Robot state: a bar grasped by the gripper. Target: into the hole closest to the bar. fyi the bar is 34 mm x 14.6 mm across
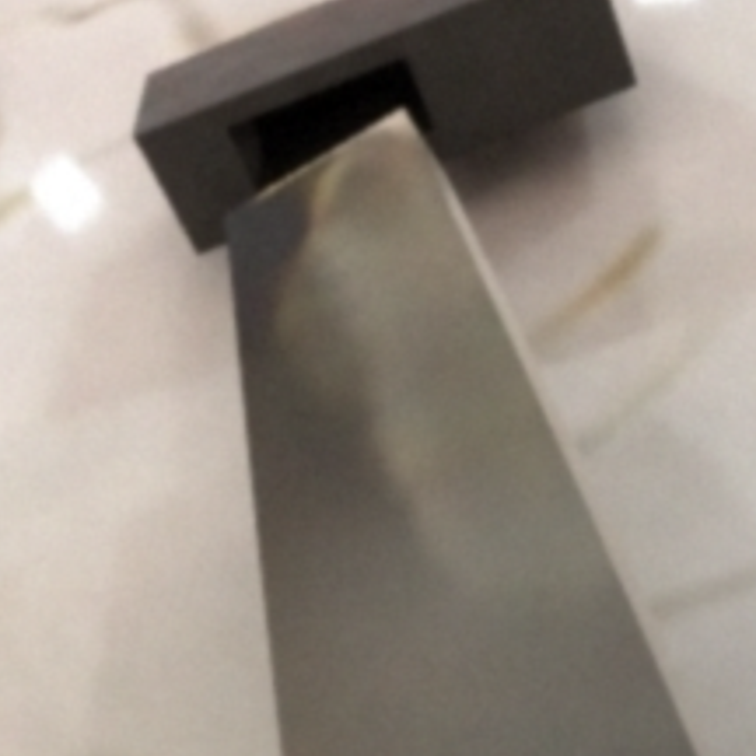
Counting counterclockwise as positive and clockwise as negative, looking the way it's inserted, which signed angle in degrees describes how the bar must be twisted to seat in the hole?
-9°
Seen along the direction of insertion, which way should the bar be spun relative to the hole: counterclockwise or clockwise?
It should be spun clockwise.
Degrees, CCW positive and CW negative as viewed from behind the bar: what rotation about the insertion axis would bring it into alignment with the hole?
-9°
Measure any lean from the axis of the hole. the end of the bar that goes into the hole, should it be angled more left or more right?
right
